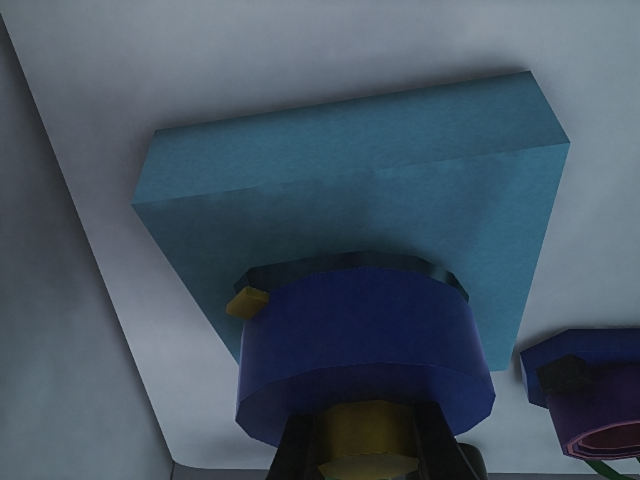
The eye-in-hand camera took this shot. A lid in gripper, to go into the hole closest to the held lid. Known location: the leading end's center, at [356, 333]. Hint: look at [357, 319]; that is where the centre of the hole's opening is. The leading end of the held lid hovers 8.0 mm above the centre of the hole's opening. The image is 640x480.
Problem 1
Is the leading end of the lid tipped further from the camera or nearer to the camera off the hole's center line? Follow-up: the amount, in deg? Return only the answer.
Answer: Nearer, 1 degree
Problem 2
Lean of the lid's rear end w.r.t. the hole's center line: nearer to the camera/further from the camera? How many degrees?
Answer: Further, 1 degree
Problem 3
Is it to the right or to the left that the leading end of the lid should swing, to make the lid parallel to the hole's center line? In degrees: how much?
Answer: Right, 1 degree
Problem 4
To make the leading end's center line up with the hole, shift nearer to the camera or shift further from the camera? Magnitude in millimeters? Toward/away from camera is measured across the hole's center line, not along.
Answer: Further, 5.1 mm
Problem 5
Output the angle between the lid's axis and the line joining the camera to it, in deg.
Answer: 62 degrees
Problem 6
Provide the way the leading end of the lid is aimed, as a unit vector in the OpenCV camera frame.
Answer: [-0.03, -0.77, 0.63]
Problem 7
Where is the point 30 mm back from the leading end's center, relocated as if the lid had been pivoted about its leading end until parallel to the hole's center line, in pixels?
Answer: [363, 430]
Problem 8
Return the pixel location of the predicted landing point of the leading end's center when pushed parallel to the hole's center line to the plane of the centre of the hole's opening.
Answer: [354, 311]
